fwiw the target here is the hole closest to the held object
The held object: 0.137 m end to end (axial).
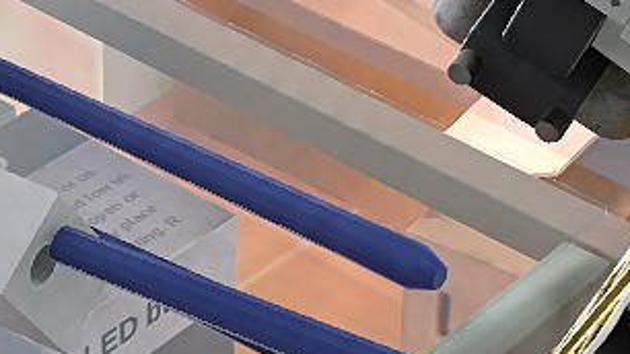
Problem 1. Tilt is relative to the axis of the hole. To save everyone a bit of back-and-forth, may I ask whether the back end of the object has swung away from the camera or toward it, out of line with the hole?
Away
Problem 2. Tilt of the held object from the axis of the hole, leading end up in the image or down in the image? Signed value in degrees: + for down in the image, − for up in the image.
1.3
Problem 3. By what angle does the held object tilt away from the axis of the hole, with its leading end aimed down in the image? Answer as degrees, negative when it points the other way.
1.3
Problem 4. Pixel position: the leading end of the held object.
[59, 243]
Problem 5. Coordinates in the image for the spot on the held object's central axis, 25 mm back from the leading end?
[164, 284]
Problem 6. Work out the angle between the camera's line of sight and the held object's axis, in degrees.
64.6
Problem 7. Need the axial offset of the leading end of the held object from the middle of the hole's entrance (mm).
2
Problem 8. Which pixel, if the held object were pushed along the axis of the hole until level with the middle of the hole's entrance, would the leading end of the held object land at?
[51, 239]
